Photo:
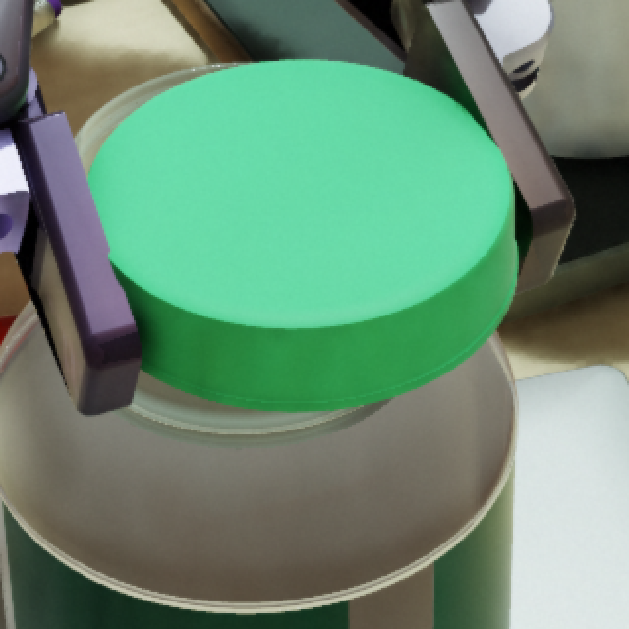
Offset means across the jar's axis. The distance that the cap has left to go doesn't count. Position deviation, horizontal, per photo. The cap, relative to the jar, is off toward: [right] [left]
Right
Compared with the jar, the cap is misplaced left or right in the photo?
Right
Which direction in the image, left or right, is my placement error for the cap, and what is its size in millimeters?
Right, 8 mm
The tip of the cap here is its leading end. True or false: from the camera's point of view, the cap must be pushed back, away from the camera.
True
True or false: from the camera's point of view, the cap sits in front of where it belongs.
True
